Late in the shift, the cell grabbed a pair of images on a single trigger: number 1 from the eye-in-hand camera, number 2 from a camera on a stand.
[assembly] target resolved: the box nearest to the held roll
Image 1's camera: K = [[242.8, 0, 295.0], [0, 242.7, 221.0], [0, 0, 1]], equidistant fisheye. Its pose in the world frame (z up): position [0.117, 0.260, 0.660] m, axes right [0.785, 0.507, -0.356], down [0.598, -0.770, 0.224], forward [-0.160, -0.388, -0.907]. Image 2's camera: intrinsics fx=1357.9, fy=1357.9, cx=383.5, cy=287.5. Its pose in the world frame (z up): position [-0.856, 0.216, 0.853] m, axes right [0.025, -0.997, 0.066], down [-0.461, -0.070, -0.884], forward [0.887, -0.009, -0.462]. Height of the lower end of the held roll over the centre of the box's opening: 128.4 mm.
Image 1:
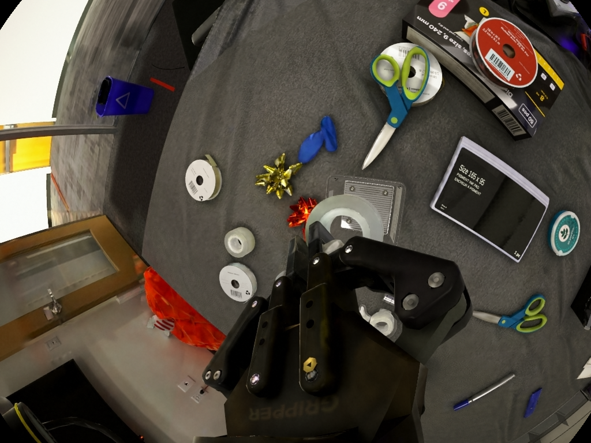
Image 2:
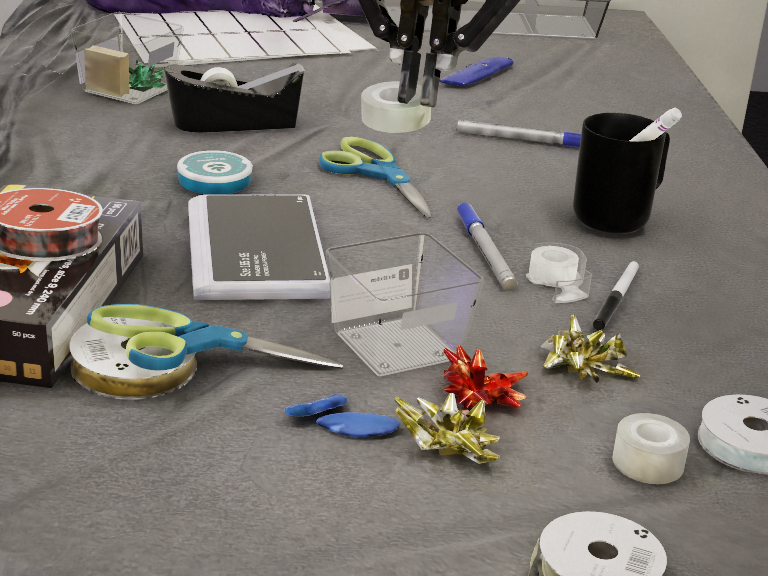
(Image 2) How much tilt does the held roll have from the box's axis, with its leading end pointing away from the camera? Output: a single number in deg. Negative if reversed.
4
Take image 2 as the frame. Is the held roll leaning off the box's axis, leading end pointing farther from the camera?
yes
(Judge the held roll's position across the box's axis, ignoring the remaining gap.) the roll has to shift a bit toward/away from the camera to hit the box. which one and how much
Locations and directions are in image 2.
away, 9.7 mm
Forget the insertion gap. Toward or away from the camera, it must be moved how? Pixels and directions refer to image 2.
Away from the camera
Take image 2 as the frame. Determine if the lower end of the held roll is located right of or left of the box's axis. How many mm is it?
15.1 mm left
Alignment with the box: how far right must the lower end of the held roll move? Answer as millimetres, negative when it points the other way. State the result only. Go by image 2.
15.1
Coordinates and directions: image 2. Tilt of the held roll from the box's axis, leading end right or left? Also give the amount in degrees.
4° right
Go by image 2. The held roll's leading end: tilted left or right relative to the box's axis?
right
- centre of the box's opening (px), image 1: (362, 217)
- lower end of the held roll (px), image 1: (347, 230)
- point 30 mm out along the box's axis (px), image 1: (359, 223)
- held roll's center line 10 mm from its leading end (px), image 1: (345, 233)
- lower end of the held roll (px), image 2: (396, 118)
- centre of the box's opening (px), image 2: (404, 264)
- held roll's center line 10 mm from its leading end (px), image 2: (396, 106)
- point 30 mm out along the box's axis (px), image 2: (406, 231)
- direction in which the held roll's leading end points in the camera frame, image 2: [0.01, 0.85, 0.52]
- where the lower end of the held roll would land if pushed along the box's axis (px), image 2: (385, 268)
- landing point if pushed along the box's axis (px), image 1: (363, 203)
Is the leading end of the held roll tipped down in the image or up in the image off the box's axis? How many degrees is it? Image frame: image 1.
6° down
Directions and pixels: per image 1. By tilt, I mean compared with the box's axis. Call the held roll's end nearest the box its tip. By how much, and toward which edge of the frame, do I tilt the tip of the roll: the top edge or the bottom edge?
6° toward the top edge
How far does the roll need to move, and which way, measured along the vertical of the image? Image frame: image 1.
17.9 mm toward the bottom
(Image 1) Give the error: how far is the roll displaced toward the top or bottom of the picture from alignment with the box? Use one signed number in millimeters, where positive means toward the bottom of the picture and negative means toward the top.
-17.9 mm
